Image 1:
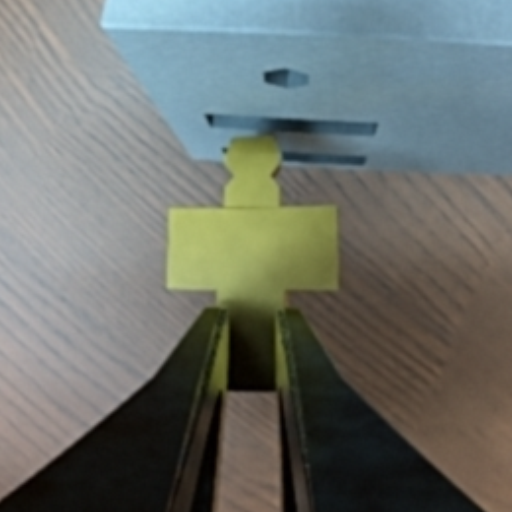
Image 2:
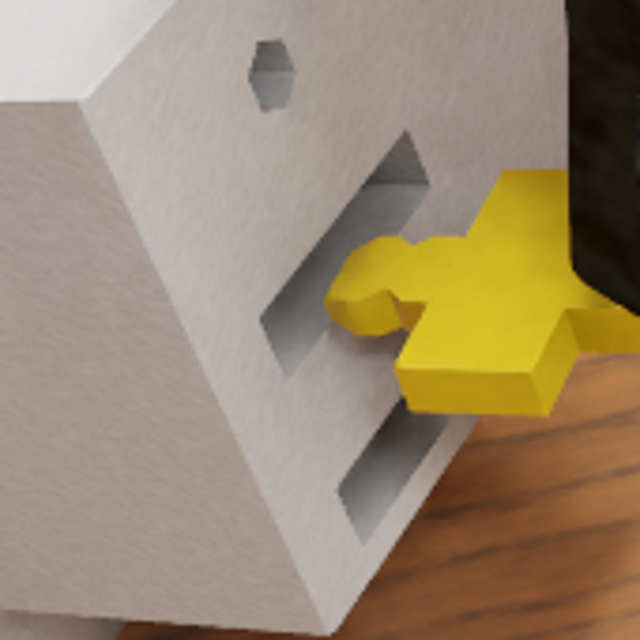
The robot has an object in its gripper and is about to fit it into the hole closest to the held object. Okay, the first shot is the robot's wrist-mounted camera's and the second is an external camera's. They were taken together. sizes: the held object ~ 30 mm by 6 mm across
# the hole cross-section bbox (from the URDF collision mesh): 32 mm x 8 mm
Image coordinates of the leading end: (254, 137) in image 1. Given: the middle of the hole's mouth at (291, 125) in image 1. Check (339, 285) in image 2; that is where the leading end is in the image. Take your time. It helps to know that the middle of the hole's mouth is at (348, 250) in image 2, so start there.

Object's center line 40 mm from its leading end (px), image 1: (252, 356)
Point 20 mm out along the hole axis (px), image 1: (282, 231)
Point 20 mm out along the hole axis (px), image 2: (513, 252)
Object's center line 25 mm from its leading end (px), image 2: (565, 288)
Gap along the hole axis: 3.1 mm
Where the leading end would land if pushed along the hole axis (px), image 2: (315, 284)
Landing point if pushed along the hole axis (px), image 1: (255, 122)
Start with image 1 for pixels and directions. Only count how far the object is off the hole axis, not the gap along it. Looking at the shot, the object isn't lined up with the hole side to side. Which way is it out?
Left
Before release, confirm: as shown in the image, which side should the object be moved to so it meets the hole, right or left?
Right
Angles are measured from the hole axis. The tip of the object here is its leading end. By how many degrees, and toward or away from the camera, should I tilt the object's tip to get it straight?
3 degrees, away from the camera.
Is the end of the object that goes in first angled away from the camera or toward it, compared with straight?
toward
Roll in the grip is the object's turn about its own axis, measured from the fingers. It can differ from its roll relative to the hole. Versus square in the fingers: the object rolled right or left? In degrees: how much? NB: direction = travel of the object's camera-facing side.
Left, 7°
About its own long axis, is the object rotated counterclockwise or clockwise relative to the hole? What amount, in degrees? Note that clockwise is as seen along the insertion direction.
Counterclockwise, 2°
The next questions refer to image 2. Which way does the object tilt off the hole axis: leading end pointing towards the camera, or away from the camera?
Towards
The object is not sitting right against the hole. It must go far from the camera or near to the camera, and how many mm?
Far from the camera, by 5.7 mm.
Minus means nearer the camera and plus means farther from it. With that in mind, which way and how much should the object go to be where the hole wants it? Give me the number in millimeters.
+5.7 mm
